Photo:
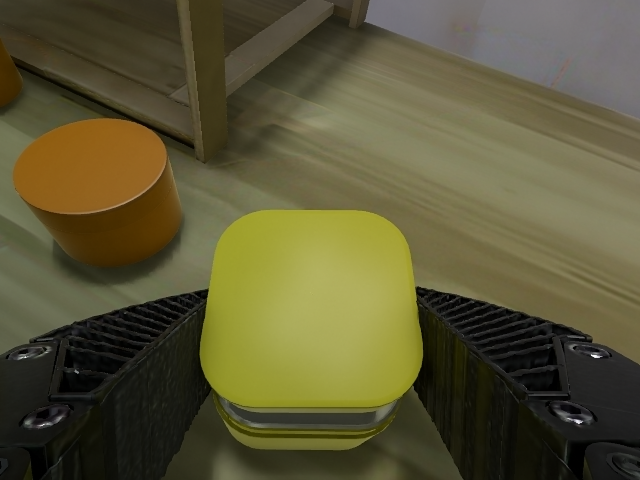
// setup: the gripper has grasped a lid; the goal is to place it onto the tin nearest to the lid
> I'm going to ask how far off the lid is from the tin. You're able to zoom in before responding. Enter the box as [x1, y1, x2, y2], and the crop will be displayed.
[150, 110, 520, 480]
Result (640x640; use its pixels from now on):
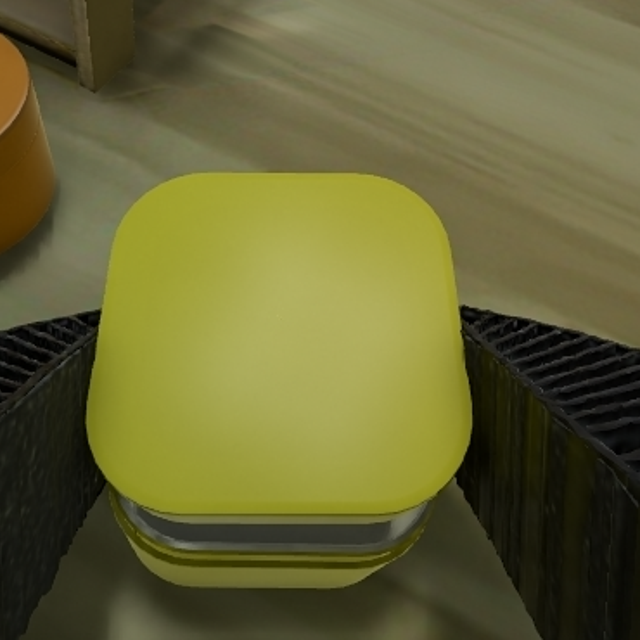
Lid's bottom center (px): (281, 343)
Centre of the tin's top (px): (279, 385)
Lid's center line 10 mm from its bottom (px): (280, 321)
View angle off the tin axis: 23°
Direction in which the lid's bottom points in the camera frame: [-0.01, 0.50, 0.86]
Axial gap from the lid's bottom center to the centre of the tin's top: 7.7 mm
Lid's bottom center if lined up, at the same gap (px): (284, 367)
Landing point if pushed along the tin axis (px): (277, 362)

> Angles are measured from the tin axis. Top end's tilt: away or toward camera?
toward

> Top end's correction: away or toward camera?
away

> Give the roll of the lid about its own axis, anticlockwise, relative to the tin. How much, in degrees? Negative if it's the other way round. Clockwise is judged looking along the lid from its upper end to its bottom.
0

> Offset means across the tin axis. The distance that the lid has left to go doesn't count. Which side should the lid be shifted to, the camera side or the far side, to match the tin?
The camera side, 4.0 mm.

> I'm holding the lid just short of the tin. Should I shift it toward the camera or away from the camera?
I should shift it toward the camera.

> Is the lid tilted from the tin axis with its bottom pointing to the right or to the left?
Right
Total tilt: 8°
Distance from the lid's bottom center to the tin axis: 4.2 mm
